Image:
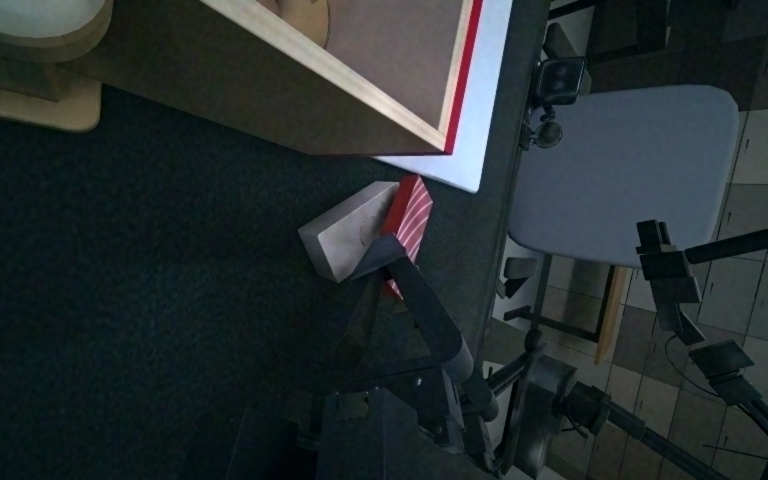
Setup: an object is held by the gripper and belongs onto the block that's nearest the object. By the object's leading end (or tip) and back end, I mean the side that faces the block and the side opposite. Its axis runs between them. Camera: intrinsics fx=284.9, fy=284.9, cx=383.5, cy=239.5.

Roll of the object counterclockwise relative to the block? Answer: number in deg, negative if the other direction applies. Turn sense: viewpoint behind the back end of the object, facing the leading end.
20
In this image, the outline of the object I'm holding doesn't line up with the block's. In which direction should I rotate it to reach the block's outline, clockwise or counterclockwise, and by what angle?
Clockwise, 20°.
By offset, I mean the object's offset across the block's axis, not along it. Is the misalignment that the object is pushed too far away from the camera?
Yes
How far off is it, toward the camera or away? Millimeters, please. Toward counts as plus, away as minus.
-3.1 mm
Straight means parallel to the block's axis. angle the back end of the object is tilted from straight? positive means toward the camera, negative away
-10°
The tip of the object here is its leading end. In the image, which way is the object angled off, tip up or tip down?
Tip down
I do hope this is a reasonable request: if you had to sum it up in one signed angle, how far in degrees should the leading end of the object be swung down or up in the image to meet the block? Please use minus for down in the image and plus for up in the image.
+13°
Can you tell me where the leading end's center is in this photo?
(395, 232)
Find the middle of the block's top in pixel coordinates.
(371, 230)
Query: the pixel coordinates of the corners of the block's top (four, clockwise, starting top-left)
(316, 233), (399, 181), (411, 229), (339, 286)
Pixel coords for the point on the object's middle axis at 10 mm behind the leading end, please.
(410, 231)
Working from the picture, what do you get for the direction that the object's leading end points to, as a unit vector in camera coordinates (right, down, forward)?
[-0.84, 0.05, 0.54]
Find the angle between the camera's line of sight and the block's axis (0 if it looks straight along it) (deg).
43
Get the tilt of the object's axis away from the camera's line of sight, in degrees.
60
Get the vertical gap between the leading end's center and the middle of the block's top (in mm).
17.7
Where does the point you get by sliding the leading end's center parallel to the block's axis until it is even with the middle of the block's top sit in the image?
(375, 228)
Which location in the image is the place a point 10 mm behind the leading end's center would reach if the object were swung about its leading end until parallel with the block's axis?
(408, 235)
